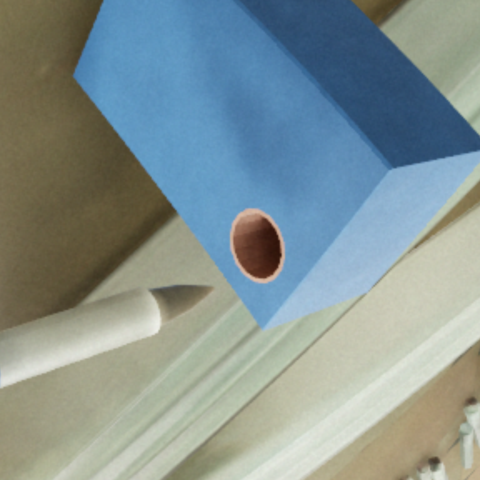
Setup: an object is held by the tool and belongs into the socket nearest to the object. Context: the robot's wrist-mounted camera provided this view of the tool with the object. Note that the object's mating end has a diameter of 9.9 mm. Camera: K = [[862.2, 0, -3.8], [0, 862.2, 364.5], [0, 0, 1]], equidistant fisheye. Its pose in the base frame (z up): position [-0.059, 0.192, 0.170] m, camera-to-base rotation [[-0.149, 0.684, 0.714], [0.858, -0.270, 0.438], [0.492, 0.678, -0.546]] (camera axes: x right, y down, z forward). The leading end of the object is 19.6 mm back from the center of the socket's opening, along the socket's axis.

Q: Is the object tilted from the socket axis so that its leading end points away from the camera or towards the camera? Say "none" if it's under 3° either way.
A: towards

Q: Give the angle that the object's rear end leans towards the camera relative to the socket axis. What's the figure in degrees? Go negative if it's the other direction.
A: -7.5

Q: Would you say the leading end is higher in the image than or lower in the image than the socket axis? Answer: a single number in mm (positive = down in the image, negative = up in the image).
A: +6

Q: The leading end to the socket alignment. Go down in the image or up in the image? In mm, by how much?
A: up, 6 mm

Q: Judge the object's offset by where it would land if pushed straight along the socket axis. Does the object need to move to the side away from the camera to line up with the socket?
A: Yes

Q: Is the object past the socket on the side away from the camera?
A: No

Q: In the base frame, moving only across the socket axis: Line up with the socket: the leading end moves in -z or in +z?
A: -z

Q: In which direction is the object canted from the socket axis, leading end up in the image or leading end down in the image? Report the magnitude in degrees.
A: up, 1.4°

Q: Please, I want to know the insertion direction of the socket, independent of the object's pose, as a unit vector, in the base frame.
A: [0.00, 1.00, 0.00]

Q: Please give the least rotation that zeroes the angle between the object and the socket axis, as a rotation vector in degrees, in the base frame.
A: [-4, 0, -7]

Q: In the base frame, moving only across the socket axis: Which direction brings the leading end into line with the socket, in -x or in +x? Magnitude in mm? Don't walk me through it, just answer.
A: -x, 1 mm

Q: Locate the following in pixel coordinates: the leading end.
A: (213, 288)

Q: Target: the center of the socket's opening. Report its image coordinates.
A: (256, 246)

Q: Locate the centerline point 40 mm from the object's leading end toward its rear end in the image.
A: (45, 344)

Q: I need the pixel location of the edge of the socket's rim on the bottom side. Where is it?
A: (266, 278)

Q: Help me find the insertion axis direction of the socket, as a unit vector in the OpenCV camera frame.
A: [0.86, -0.27, 0.44]

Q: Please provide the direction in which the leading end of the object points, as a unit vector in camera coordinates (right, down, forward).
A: [0.90, -0.30, 0.32]

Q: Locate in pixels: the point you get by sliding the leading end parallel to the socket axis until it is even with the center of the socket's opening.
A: (275, 269)
